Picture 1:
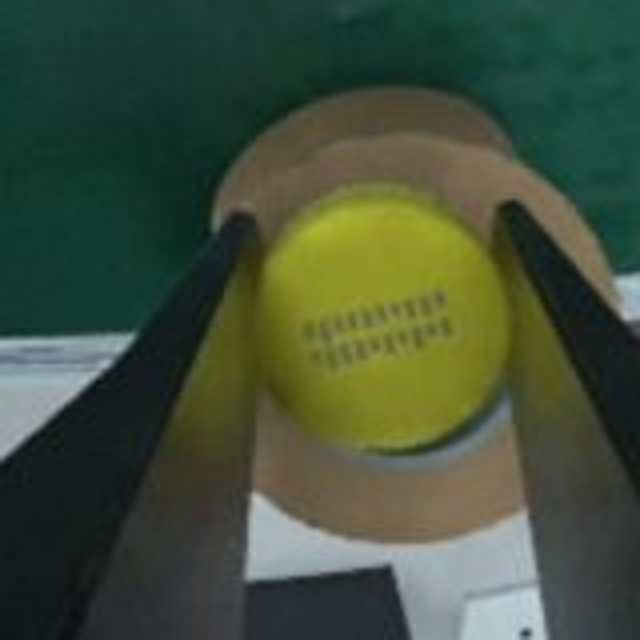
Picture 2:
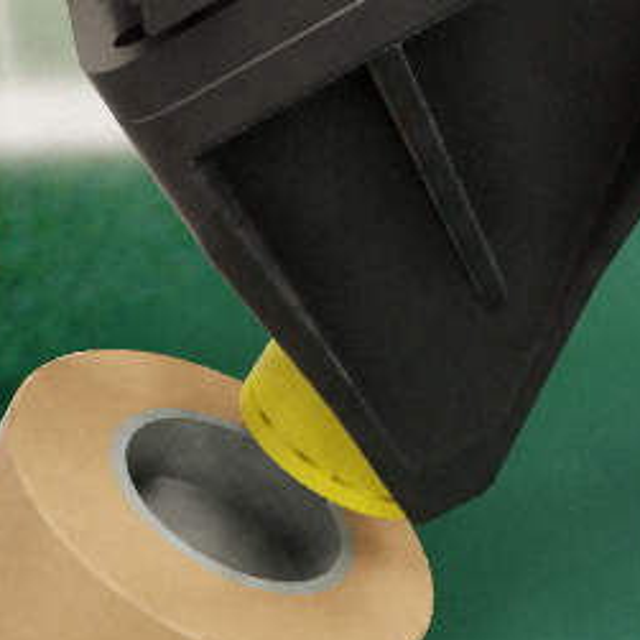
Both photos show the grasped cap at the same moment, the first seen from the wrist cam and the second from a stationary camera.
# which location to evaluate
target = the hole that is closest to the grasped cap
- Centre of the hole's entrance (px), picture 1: (406, 352)
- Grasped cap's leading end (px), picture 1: (379, 297)
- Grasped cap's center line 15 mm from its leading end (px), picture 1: (379, 322)
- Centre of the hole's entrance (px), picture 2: (236, 496)
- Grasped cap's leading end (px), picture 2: (336, 445)
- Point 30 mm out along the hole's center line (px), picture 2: (340, 332)
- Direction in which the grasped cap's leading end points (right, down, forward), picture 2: [-0.52, 0.73, 0.44]
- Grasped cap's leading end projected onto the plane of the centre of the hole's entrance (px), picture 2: (300, 500)
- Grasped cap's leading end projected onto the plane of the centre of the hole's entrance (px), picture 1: (377, 281)

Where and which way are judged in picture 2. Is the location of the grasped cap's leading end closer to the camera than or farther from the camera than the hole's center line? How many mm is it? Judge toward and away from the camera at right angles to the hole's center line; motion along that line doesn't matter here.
Farther, 8.7 mm

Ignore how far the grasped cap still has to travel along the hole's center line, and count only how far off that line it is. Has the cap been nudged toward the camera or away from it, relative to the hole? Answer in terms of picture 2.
Away from it

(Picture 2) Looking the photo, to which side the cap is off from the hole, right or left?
Right

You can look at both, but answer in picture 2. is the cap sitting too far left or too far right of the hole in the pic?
too far right

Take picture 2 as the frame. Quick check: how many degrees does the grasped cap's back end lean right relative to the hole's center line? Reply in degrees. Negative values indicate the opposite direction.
0

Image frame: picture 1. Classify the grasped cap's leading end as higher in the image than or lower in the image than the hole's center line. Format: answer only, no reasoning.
Higher

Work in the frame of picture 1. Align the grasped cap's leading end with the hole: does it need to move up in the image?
No
